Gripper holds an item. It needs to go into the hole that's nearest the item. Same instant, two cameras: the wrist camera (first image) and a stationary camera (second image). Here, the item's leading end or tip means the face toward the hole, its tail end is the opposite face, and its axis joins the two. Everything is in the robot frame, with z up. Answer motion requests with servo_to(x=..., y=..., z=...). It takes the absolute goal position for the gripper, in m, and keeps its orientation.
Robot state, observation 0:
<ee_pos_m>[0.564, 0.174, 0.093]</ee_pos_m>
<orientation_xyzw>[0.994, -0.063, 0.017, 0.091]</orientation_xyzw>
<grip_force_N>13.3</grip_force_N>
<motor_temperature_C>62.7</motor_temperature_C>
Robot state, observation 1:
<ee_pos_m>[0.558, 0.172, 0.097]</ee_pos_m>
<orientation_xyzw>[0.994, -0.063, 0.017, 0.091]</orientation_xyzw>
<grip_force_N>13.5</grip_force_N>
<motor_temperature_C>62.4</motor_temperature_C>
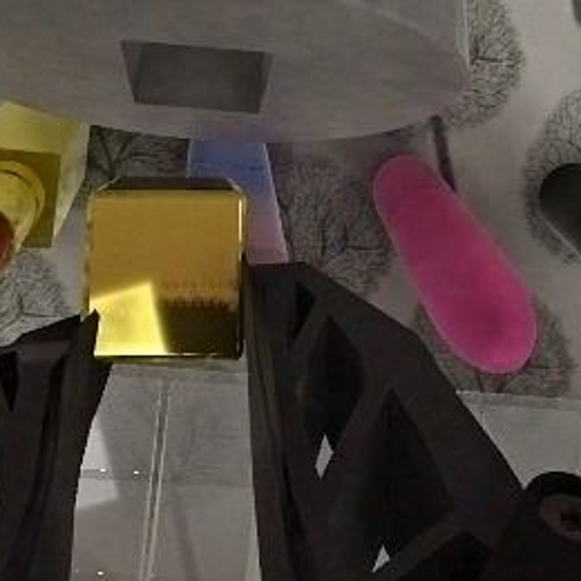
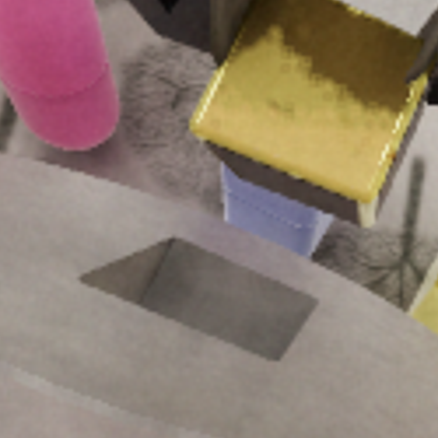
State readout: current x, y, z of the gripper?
[0.558, 0.172, 0.097]
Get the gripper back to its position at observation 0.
servo_to(x=0.564, y=0.174, z=0.093)
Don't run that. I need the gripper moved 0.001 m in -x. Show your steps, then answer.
Now at [0.558, 0.172, 0.097]
Move by [-0.001, 0.000, 0.000]
x: 0.558 - 0.001 = 0.557
y: 0.172 + 0.000 = 0.172
z: 0.097 + 0.000 = 0.097
Answer: servo_to(x=0.557, y=0.172, z=0.097)
